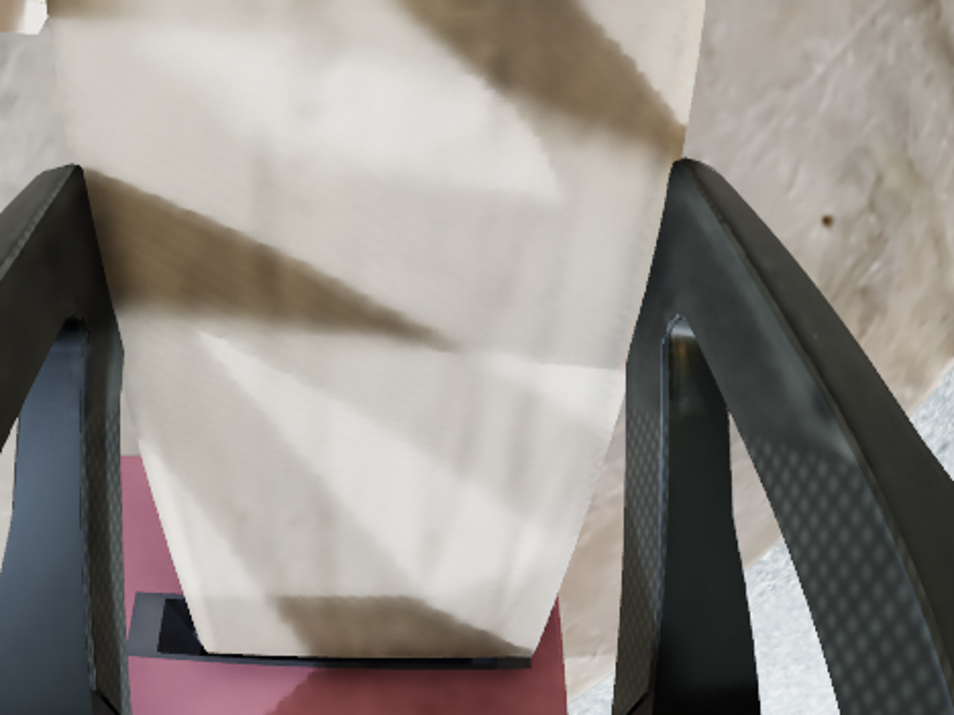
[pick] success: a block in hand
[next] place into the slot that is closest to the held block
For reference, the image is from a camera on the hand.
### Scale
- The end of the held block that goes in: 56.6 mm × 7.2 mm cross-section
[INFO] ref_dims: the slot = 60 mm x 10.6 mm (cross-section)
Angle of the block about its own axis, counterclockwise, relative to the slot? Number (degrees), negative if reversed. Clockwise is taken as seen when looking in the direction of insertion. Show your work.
Across its leading end, its midline runs from [210, 636] to [529, 640]
Matched to the slot, that would run from [210, 634] to [529, 642]
So it's rolled about 1° counterclockwise
=> +1
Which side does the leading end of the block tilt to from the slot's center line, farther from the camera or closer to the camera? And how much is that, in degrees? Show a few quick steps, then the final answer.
If it were straight, the block would be seen about 17° from end-on
It's seen about 34° from end-on
Its back end leans 34 - 17 = 17° farther from the camera, so its leading end points closer to the camera
=> Closer, 17°
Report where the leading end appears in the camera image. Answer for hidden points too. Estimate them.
[370, 641]
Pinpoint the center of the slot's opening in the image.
[325, 632]
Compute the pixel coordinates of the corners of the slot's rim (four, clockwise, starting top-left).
[164, 598], [494, 606], [497, 663], [156, 652]
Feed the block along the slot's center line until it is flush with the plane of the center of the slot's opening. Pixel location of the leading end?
[370, 644]
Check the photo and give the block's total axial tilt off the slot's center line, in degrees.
16°
